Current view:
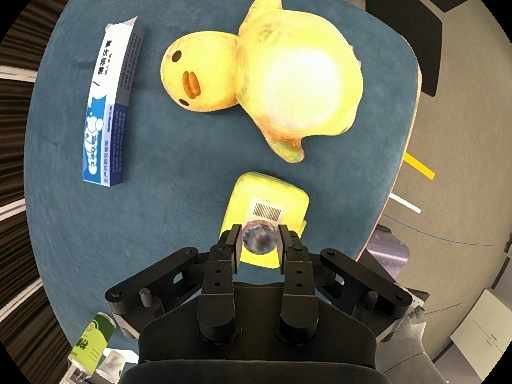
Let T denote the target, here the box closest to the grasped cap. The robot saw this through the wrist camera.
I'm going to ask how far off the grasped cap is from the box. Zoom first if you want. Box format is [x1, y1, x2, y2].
[150, 150, 330, 330]
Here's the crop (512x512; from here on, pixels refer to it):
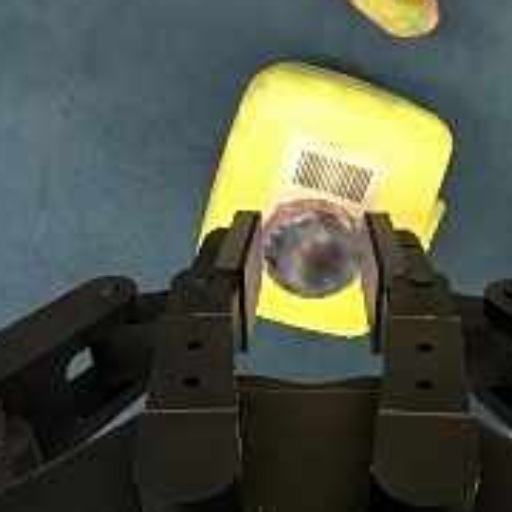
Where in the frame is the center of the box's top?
x=318, y=221
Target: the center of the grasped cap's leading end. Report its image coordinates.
x=311, y=243
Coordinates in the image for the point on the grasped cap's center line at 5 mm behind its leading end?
x=311, y=252
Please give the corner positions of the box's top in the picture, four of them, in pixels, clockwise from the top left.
x=265, y=89, x=442, y=147, x=363, y=331, x=204, y=286
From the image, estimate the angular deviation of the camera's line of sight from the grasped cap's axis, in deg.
30°
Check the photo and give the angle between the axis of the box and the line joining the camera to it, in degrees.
24°
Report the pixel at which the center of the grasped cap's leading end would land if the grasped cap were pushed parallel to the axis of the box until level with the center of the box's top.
x=311, y=204
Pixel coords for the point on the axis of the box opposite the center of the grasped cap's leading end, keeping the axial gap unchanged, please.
x=320, y=263
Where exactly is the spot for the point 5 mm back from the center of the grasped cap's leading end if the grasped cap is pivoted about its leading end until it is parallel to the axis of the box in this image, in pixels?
x=311, y=251
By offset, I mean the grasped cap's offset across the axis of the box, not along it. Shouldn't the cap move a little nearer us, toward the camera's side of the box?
No
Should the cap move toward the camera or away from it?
away
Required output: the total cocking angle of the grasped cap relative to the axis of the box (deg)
4°
